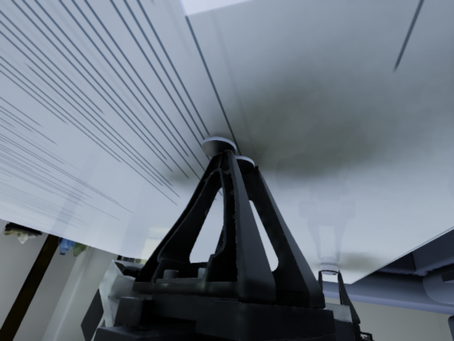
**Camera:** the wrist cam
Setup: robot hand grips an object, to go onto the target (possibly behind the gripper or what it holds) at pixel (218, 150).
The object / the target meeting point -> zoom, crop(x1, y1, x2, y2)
crop(180, 110, 310, 240)
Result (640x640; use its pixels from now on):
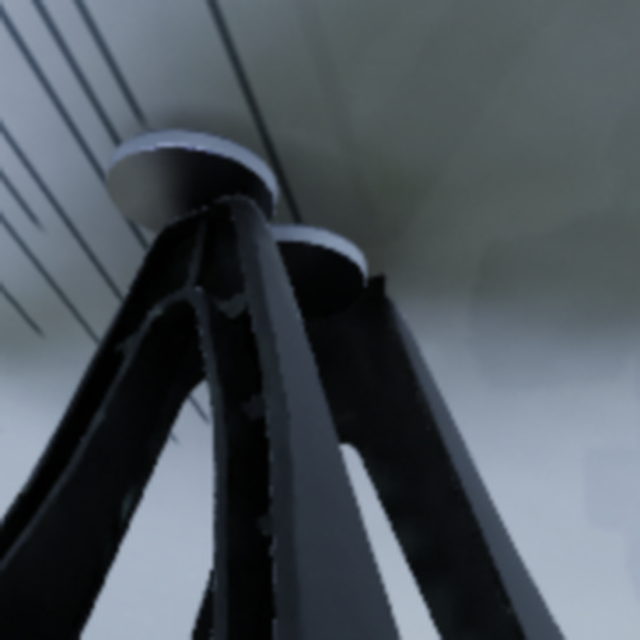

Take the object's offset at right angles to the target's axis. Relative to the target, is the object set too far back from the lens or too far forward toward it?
Too far back from the lens, 9 mm.

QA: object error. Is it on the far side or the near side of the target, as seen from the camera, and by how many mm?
Far side, 9 mm

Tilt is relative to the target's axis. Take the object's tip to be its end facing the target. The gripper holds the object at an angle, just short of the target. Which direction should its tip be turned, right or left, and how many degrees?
Right, 6 degrees

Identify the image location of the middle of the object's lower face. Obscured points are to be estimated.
(283,262)

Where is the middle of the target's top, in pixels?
(189,198)

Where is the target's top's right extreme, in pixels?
(276,212)

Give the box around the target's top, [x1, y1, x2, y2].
[103, 146, 275, 244]

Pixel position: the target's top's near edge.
(194,146)

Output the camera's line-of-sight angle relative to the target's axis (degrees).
57°

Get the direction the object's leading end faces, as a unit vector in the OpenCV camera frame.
[0.03, -0.87, 0.49]

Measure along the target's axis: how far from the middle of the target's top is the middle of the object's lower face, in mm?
1 mm

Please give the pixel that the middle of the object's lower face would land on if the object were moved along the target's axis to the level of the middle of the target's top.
(284,255)
